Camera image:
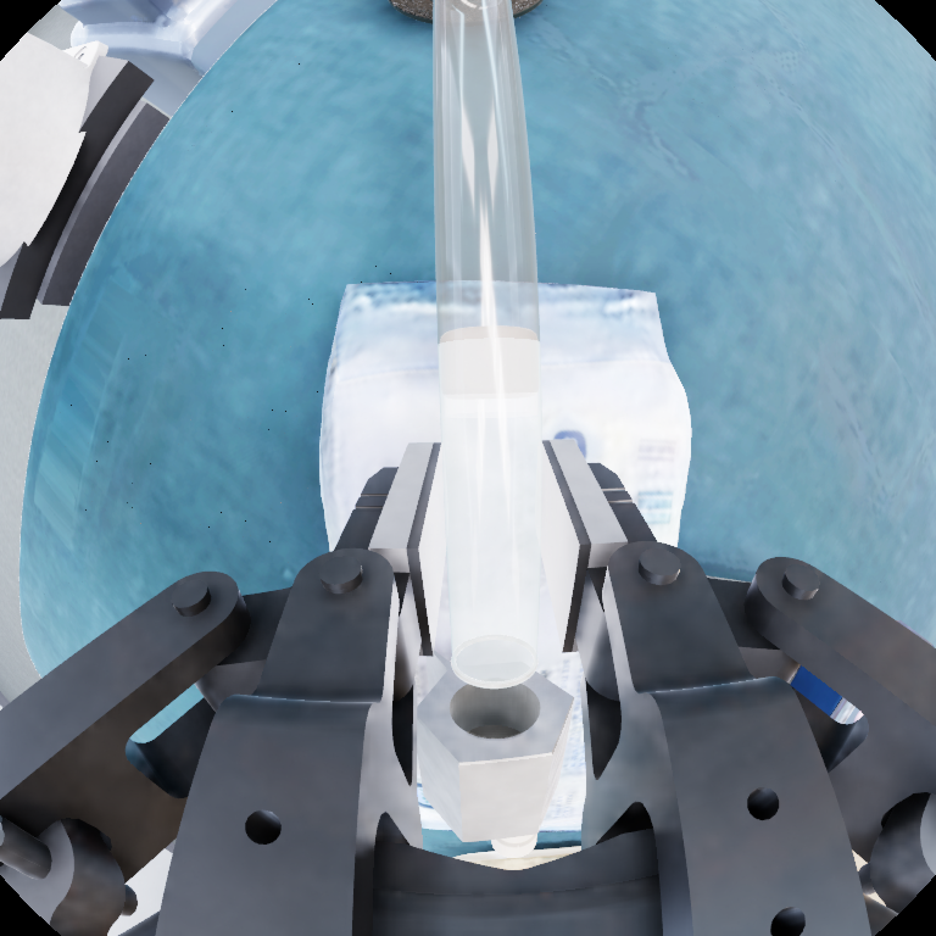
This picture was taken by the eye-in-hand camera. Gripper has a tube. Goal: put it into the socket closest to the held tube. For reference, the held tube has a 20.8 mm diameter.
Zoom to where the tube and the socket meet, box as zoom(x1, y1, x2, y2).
zoom(280, 360, 750, 830)
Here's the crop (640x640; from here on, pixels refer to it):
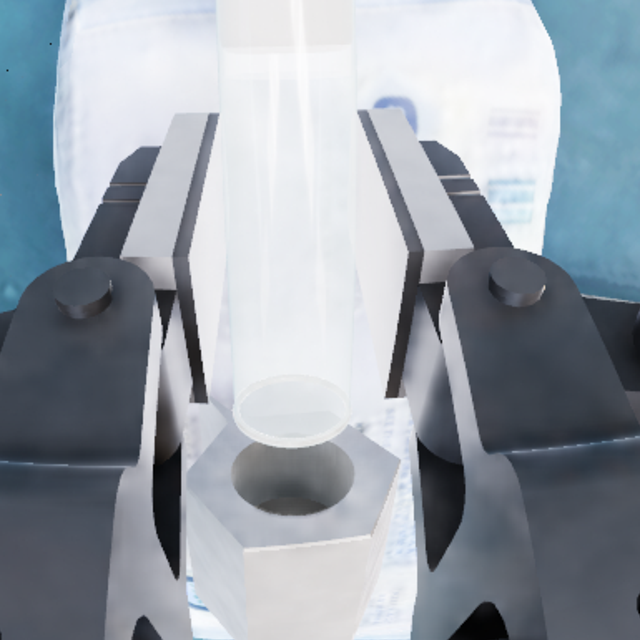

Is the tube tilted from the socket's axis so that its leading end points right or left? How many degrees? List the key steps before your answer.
Leading end at (292,411)
50 mm back along its center line: (288,127)
If it were straight, that would be at (294,128)
The difference has a component of 6.2 px left
At about 6.91 px/mm, that's 6.2 / 6.91 = 0.9 mm
Its rear end leans asin(0.9 / 50) = 1° that way, so its leading end points right
Answer: Right, 1°

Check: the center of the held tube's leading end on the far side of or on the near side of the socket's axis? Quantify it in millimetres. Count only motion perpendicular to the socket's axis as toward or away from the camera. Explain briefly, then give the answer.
Leading end at (292,411), socket at (292,471)
Gap along the axis ≈ 13.3 mm
Pushed straight in, it lands at (291,464)
Its miss has a component of 7.3 px to the far side
Scale that way ≈ 3.59 px/mm
Offset = 7.3 / 3.59 = 2.0 mm
Answer: Far side, 2.0 mm

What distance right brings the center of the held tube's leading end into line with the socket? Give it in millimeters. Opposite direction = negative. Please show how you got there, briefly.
Leading end at (292,411), socket at (292,471)
Gap along the axis ≈ 13.3 mm
Pushed straight in, it lands at (291,464)
Its miss has a component of 1.9 px left
Scale that way ≈ 5.42 px/mm
Offset = 1.9 / 5.42 = 0.4 mm
Answer: +0.4

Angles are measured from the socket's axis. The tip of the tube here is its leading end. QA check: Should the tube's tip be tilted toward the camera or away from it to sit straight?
The tip should be tilted 2° away from the camera.

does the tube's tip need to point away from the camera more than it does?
yes

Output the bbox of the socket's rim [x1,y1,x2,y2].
[230, 433, 354, 516]

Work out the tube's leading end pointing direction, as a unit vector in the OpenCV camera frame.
[0.03, 0.98, 0.19]

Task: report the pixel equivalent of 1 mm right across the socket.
5.5

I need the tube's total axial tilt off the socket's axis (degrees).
2°
